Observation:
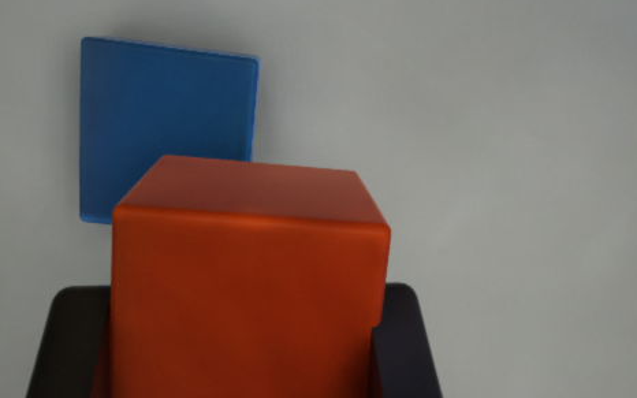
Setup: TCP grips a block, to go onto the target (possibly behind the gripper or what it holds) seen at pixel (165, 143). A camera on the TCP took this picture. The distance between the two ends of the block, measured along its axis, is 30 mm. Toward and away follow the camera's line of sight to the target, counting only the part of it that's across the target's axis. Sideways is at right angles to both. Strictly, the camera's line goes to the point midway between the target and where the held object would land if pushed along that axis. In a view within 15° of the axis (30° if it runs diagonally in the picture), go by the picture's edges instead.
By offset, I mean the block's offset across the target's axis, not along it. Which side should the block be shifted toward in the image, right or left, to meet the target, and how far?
Left, 20 mm

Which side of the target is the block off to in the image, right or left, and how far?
Right, 20 mm

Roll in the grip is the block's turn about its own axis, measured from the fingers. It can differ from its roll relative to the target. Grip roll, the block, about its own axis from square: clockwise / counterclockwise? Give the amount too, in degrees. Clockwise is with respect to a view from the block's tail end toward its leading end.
4° clockwise

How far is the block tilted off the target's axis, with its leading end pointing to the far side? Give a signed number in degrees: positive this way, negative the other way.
1

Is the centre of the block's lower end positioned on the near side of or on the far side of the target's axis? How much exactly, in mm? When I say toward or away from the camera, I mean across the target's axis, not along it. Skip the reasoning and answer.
6 mm to the far side

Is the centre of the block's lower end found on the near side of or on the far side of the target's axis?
far side
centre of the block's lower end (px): [254, 256]
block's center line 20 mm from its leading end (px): [249, 310]
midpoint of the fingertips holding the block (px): [241, 333]
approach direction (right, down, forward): [-0.09, -0.27, 0.96]
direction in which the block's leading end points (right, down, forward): [-0.10, -0.25, 0.96]
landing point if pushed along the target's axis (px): [258, 217]
